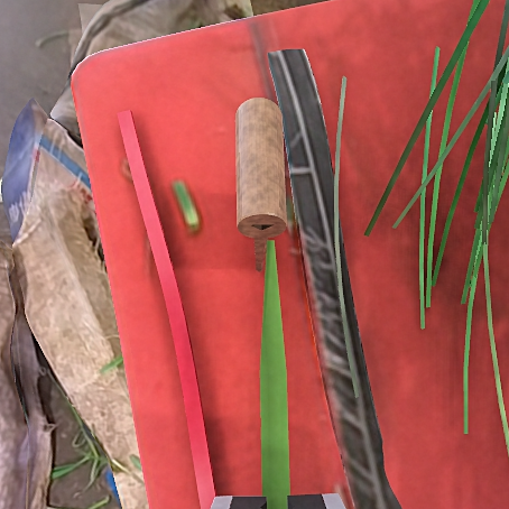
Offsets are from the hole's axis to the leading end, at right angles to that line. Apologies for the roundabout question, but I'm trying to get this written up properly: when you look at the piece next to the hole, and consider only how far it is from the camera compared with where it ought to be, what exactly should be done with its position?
Move it farther from the camera

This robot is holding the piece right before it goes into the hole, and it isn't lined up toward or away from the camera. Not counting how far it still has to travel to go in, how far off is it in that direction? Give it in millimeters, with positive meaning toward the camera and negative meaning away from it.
+4.0 mm

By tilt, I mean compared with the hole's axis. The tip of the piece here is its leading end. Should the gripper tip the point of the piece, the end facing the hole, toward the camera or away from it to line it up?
Away from it

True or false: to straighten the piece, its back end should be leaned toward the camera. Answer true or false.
true

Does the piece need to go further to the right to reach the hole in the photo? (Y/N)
N
